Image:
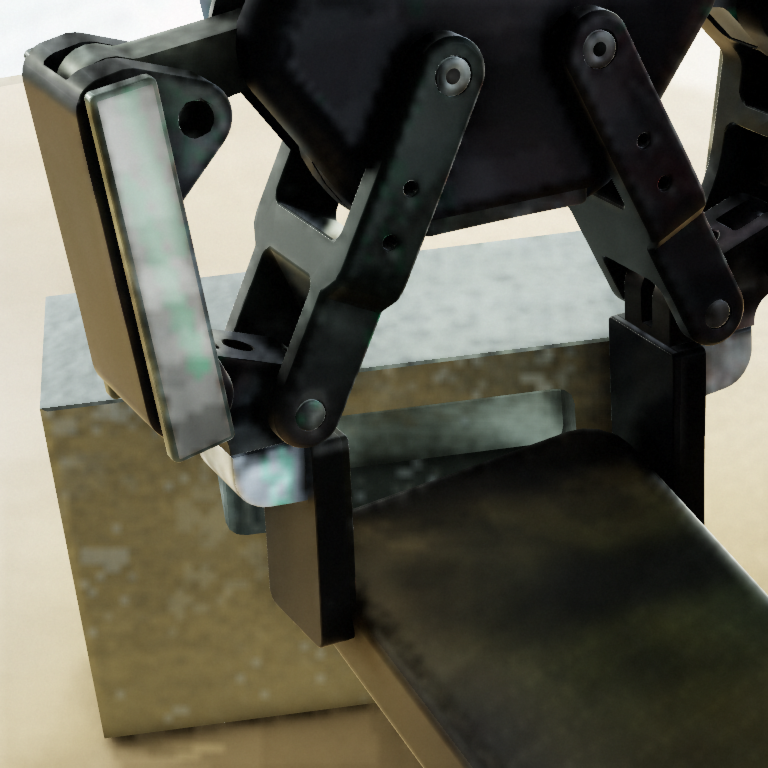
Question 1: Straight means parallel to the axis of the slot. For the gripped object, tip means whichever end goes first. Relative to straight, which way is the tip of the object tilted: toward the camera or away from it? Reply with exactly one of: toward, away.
toward
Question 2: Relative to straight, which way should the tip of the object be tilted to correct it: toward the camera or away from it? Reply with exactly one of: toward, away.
away
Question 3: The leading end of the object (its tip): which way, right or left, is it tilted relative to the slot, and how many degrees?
Left, 19°
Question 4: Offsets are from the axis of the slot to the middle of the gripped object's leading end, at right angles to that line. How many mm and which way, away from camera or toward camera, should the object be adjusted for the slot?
2 mm toward the camera.
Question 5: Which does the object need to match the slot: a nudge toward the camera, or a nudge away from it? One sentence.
It needs a nudge toward the camera.
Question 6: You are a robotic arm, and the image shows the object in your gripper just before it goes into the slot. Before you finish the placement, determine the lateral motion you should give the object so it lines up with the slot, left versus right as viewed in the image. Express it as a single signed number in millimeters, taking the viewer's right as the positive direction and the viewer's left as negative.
-8 mm
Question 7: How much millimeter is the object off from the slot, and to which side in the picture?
8 mm to the right
